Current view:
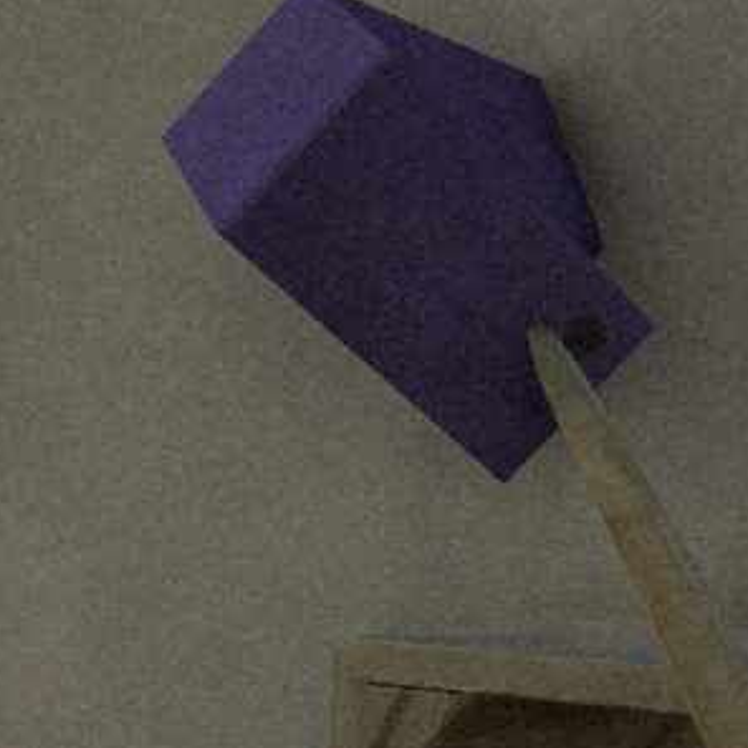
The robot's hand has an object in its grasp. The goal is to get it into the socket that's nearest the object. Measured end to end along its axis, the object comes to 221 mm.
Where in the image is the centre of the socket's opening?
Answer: (585,337)
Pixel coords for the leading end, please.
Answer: (537,331)
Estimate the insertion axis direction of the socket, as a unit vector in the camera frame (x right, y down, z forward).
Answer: [-0.34, -0.49, 0.80]
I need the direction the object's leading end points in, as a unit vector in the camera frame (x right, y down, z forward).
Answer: [-0.17, -0.45, 0.88]
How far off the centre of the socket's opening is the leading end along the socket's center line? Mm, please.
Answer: 1 mm
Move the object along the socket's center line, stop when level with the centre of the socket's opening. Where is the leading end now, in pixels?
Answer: (534,328)
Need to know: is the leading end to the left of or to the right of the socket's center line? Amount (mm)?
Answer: 6 mm left
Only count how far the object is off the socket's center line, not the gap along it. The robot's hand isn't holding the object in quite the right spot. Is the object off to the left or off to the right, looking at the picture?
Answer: It's off to the left.
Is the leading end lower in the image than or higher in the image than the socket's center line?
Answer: higher
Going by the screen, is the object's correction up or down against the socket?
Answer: The correction is down on the screen.
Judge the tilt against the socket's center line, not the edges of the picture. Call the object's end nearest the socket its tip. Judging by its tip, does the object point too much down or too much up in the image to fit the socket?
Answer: down
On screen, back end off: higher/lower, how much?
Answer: Higher, 5°
